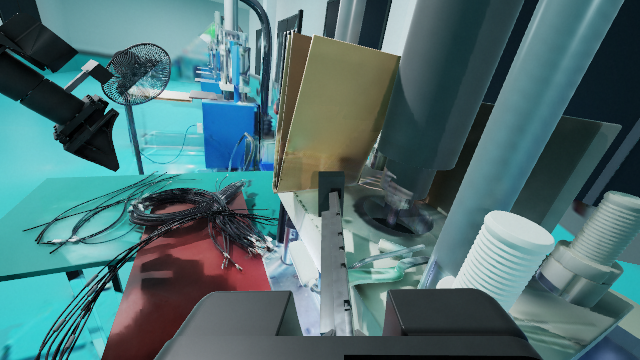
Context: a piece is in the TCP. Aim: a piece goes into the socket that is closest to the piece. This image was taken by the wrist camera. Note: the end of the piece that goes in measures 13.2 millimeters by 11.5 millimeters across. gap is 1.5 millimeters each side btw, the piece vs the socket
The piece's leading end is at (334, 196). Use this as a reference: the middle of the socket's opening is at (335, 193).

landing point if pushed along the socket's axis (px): (333, 191)
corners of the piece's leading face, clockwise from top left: (328, 192), (337, 191), (339, 199), (331, 201)
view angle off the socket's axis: 27.9°
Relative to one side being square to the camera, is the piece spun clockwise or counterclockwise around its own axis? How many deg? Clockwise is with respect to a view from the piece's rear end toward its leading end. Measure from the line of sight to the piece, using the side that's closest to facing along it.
Can't tell exactly from this view: probably between 14.0° clockwise and 14.0° counterclockwise. A closer look or another angle would help.
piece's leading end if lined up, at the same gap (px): (336, 197)
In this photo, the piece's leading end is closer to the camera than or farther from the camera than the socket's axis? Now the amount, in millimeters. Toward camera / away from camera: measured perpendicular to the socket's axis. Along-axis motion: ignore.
2.9 mm closer
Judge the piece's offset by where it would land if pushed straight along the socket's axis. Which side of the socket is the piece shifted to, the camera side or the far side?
The camera side, 2.9 mm.
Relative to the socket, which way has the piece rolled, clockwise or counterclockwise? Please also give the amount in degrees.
Can't tell exactly from this view: somewhere between 6.0° counterclockwise and 34.0° counterclockwise. A closer look or another angle would help.
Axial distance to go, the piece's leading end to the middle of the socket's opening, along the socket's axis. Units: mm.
Can't tell exactly from this far: about 0 to 29 mm. A closer look would settle it.
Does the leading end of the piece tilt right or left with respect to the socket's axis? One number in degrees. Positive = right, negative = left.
+0.8
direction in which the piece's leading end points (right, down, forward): [0.01, -0.42, 0.91]
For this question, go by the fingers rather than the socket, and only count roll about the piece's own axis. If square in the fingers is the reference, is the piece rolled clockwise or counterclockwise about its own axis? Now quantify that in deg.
Hard to tell from this view: somewhere between 5.0° counterclockwise and 33.0° counterclockwise. I'd look again from closer, or from another side.
